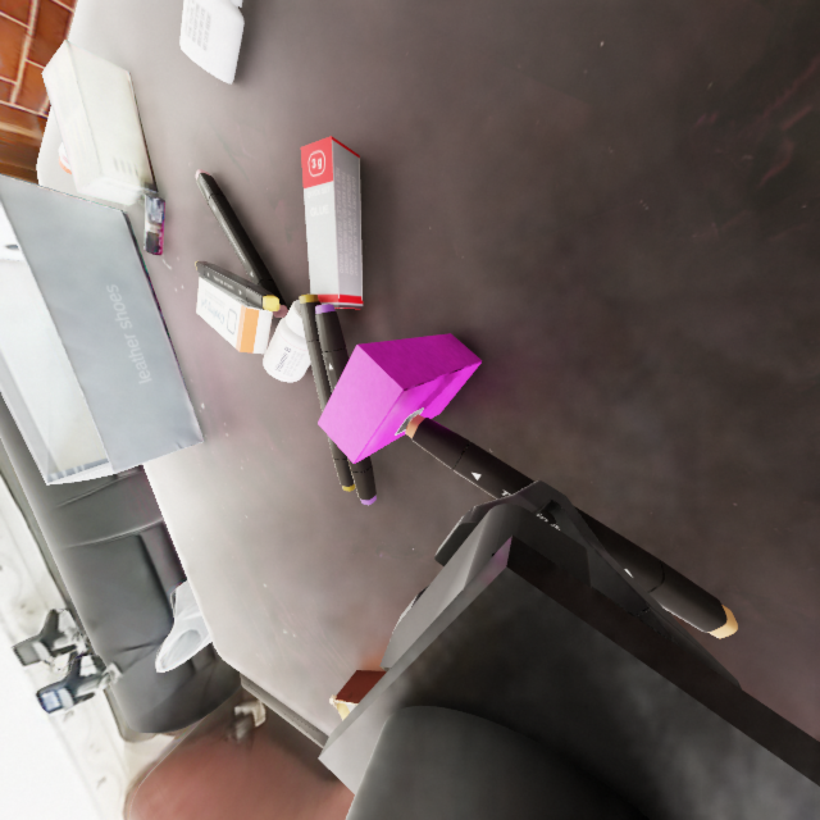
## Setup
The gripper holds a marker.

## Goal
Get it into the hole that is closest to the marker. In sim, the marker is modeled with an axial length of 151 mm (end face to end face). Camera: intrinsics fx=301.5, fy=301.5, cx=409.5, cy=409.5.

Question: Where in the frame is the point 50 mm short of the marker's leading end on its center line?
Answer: (497, 478)

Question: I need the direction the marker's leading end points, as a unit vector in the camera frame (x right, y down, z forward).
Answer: [-0.82, -0.52, 0.23]

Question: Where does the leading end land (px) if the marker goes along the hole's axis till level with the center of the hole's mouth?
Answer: (408, 420)

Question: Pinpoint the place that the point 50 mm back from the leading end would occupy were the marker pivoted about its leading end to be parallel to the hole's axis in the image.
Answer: (484, 496)

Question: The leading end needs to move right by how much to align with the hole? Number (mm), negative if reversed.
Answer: 0.1

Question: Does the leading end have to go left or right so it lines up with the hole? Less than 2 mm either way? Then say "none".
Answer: none

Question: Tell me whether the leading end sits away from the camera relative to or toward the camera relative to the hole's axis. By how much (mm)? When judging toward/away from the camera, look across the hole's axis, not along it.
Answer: Hard to tell from this view: probably between 15.0 mm toward and 1.0 mm toward. A closer look or another angle would help.

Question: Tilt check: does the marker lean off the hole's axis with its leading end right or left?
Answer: left

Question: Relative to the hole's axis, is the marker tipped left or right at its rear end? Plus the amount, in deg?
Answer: right, 12°
